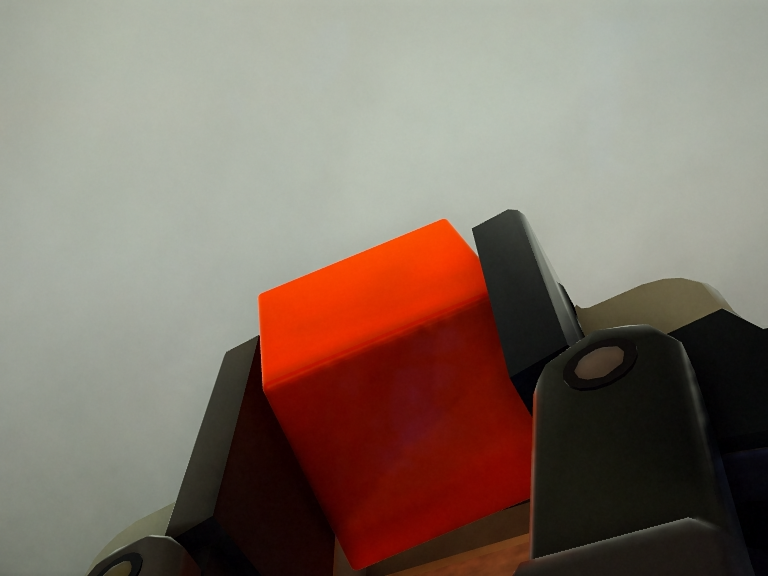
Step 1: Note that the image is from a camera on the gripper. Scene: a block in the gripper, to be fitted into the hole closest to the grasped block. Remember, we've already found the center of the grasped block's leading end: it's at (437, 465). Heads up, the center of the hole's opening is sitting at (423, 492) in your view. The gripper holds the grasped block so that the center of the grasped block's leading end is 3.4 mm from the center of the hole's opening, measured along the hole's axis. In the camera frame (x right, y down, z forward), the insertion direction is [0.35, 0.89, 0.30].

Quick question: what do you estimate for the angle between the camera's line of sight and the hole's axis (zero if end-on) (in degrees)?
59.1°
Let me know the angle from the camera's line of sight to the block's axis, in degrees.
55.1°
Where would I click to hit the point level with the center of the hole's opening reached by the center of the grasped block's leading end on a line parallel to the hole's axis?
(445, 484)
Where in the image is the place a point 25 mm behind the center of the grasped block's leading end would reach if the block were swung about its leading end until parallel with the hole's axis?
(375, 310)
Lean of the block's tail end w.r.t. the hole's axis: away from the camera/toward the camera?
toward
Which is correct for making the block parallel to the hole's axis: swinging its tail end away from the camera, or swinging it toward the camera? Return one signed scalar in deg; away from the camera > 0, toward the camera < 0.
5.2
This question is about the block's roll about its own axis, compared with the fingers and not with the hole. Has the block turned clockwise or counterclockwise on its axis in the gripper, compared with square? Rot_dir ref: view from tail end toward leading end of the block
counterclockwise
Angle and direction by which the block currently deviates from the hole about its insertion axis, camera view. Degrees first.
9.4° counterclockwise
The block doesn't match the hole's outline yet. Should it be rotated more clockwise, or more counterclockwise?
It should be rotated more clockwise.
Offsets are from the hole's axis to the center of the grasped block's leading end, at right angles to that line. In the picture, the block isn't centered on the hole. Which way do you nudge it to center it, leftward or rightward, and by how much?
Leftward, 3.3 mm
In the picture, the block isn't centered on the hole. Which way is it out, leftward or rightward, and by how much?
Rightward, 3.3 mm
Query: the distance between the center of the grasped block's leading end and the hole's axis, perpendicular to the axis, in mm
3.3 mm
